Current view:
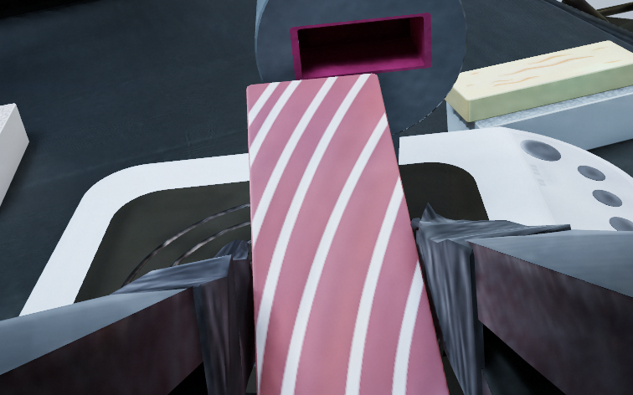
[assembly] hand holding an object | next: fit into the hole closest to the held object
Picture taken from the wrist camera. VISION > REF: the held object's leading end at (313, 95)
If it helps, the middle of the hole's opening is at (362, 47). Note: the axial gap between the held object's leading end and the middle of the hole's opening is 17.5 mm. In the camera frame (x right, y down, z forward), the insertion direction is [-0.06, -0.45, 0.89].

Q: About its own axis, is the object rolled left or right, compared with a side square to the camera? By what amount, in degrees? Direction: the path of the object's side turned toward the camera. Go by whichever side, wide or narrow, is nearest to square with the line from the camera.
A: right, 2°
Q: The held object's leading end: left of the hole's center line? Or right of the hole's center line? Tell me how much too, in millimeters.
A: left, 11.9 mm
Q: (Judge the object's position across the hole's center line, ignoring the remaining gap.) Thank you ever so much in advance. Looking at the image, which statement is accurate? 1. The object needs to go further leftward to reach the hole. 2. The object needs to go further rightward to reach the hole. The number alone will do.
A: 2
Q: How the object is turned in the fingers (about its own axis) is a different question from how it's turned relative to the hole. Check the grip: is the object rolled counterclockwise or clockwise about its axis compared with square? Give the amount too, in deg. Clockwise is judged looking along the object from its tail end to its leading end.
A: clockwise, 3°
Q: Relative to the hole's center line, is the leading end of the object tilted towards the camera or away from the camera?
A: towards
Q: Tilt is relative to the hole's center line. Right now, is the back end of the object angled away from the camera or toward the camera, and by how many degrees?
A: Away from the camera, 17 degrees
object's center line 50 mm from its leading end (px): (341, 319)
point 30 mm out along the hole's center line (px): (381, 107)
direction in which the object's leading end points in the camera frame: [-0.09, -0.68, 0.72]
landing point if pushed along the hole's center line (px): (308, 62)
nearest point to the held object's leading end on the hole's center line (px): (372, 79)
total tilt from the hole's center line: 17°
